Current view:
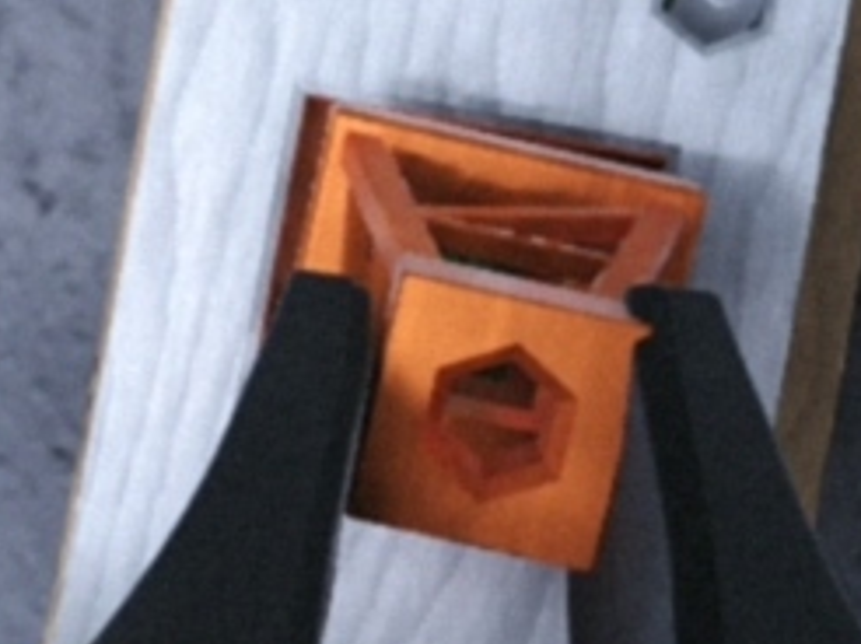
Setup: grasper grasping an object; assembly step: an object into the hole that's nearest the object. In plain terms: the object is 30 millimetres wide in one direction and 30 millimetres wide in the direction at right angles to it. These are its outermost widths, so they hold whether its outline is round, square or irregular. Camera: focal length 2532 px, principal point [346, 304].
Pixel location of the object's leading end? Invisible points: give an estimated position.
[472, 317]

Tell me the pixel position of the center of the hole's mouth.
[452, 304]

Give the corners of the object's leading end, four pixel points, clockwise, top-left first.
[333, 97], [696, 180], [606, 532], [252, 452]

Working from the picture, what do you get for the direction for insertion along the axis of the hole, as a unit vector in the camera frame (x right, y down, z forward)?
[0.06, 0.04, 1.00]

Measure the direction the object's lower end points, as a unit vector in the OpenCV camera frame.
[0.01, -0.16, 0.99]

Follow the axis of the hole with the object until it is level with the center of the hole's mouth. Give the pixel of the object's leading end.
[472, 320]

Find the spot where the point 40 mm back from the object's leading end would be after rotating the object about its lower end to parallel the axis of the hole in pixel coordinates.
[463, 295]

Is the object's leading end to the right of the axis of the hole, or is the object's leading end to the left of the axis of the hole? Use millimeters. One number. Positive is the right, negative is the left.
+1.7

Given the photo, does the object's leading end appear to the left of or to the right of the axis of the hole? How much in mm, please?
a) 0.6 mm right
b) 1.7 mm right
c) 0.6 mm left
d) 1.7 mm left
b

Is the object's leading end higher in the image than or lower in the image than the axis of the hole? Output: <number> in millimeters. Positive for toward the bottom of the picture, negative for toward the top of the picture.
+1.3

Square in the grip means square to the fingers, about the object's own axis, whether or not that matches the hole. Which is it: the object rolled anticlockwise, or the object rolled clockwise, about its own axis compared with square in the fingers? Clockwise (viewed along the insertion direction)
Clockwise

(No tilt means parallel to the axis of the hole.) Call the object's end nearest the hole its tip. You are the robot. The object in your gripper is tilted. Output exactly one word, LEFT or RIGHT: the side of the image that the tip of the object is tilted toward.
LEFT

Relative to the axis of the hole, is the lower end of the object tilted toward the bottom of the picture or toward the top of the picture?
Up

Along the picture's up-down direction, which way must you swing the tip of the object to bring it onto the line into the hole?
Downward

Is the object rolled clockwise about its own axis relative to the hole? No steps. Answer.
Yes

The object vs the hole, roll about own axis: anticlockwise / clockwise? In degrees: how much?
Clockwise, 3°
